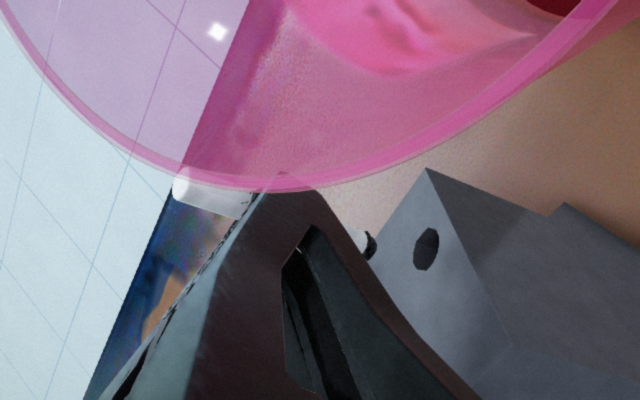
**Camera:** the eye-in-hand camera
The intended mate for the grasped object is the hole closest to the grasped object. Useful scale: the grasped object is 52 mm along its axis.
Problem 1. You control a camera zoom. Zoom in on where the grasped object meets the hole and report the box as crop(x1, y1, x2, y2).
crop(320, 190, 470, 340)
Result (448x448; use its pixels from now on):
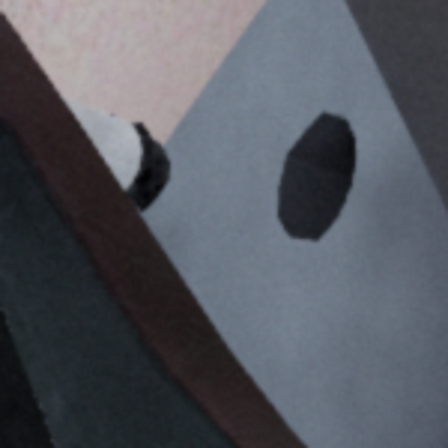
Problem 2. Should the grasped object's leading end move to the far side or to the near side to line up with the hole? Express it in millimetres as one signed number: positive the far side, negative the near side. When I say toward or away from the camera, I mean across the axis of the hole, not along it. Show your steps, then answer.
Leading end at (158,176), hole at (318,176)
Gap along the axis ≈ 16.0 mm
Pushed straight in, it lands at (321,231)
Its miss has a component of 21.3 px to the near side
Scale that way ≈ 6.62 px/mm
Offset = 21.3 / 6.62 = 3.2 mm
Answer: 3.2
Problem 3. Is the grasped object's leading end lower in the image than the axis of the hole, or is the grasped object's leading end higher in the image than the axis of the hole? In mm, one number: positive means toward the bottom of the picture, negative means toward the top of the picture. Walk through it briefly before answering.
Leading end at (158,176), hole at (318,176)
Gap along the axis ≈ 16.0 mm
Pushed straight in, it lands at (321,231)
Its miss has a component of 51.1 px toward the bottom of the picture
Scale that way ≈ 11.99 px/mm
Offset = 51.1 / 11.99 = 4.3 mm
Answer: 4.3
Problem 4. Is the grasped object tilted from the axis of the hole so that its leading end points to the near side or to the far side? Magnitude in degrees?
Far side, 16°
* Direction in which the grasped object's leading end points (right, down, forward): [0.74, 0.28, 0.61]
